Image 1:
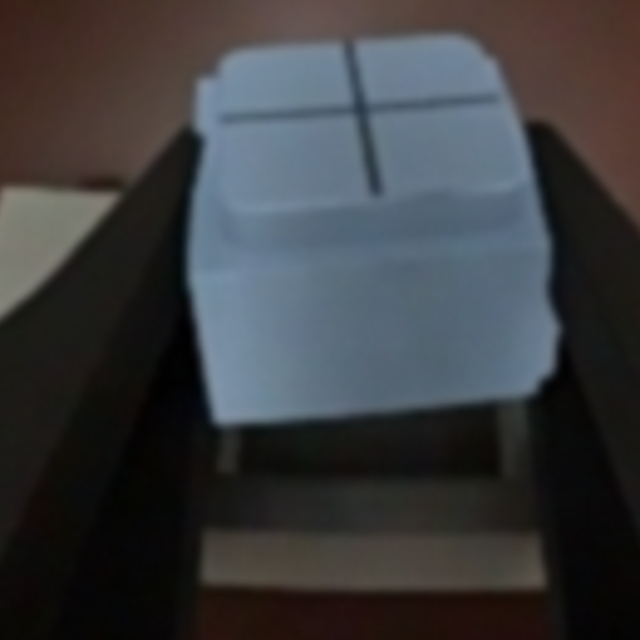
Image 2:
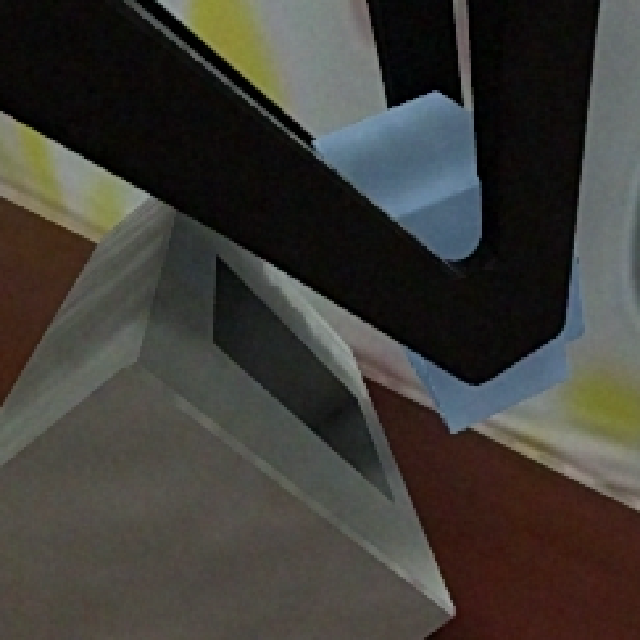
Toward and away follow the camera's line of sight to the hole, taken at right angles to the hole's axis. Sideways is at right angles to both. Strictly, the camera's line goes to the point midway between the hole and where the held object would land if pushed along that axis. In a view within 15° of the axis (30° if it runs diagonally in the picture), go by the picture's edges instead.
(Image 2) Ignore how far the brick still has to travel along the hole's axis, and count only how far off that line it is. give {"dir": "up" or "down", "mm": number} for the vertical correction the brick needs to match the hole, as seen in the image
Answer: {"dir": "down", "mm": 2.7}
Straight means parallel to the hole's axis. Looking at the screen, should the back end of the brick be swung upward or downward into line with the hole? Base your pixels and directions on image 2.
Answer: upward
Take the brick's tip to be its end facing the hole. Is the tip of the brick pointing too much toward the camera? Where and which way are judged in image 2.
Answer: Yes
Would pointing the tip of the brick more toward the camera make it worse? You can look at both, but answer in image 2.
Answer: Yes
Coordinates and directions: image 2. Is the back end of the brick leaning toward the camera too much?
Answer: No
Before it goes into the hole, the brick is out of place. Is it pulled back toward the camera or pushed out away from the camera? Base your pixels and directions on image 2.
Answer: Pulled back
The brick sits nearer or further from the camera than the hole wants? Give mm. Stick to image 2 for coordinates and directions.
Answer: Nearer, 1.1 mm.
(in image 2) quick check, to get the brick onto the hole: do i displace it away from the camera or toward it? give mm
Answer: away from the camera, 1.1 mm
